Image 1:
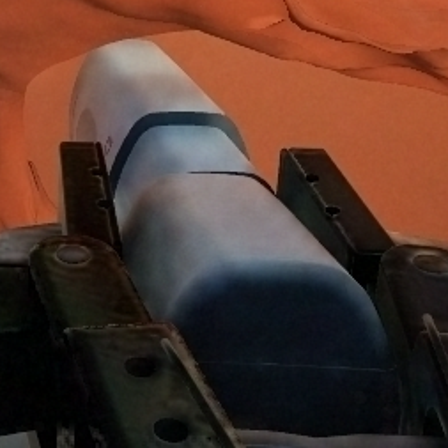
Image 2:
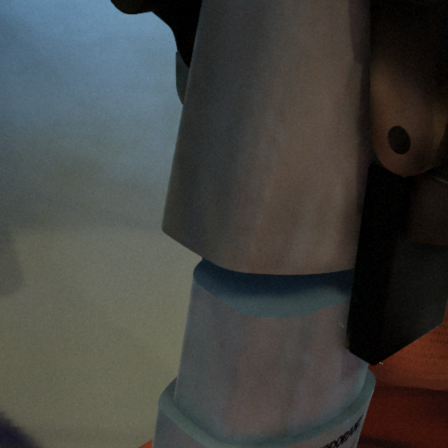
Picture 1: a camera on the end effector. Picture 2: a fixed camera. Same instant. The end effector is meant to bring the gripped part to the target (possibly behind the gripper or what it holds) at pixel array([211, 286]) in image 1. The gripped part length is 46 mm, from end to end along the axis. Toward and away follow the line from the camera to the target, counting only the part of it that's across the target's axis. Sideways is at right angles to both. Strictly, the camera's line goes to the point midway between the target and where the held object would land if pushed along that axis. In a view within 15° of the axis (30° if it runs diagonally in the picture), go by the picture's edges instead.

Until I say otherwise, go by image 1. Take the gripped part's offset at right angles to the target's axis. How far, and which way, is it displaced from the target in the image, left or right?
3.6 mm left
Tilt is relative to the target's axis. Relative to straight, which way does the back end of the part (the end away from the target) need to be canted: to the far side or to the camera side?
Far side
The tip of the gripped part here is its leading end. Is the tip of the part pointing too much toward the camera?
No
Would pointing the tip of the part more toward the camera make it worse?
No
